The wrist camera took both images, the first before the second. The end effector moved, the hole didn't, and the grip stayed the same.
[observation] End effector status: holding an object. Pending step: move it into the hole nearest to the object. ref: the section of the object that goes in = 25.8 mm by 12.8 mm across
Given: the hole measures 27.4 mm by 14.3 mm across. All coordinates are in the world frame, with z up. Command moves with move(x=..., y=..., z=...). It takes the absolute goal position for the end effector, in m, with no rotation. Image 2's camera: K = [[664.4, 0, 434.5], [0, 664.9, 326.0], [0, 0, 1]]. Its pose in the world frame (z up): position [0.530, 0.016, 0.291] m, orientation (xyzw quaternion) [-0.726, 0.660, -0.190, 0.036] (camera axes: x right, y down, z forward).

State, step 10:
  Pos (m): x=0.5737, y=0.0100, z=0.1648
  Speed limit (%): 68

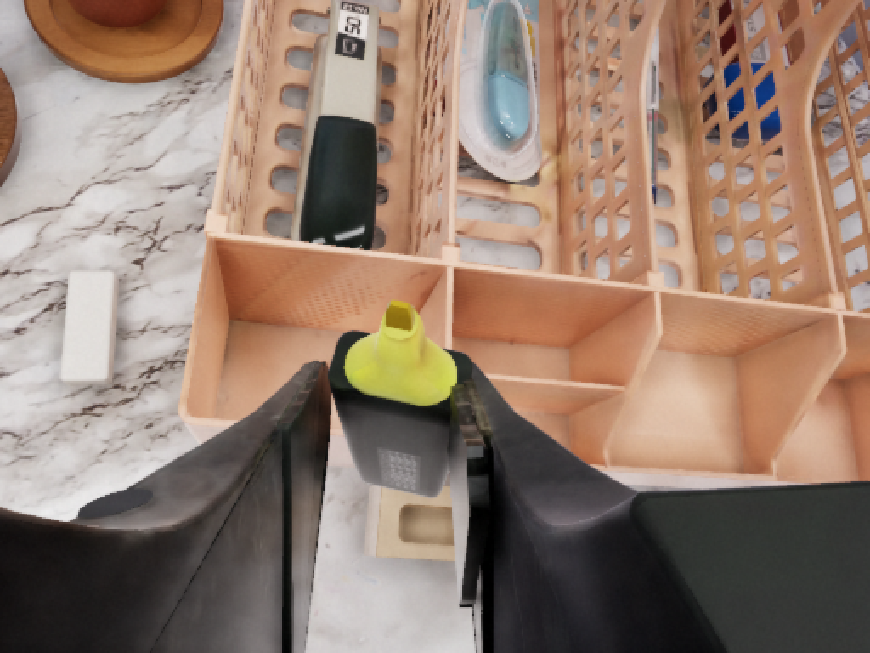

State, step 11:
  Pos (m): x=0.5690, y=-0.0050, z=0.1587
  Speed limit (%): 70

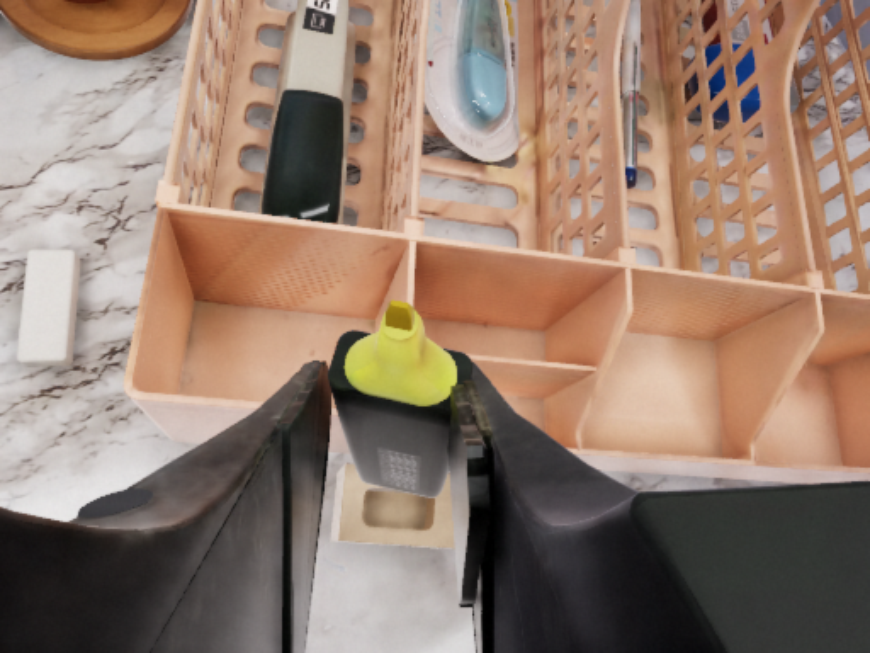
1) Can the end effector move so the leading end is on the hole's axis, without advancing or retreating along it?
move(x=0.5621, y=-0.0152, z=0.1587)
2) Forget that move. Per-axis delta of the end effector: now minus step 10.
x=-0.0047, y=-0.0150, z=-0.0061
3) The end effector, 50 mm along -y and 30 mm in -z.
move(x=0.5690, y=-0.0550, z=0.1287)
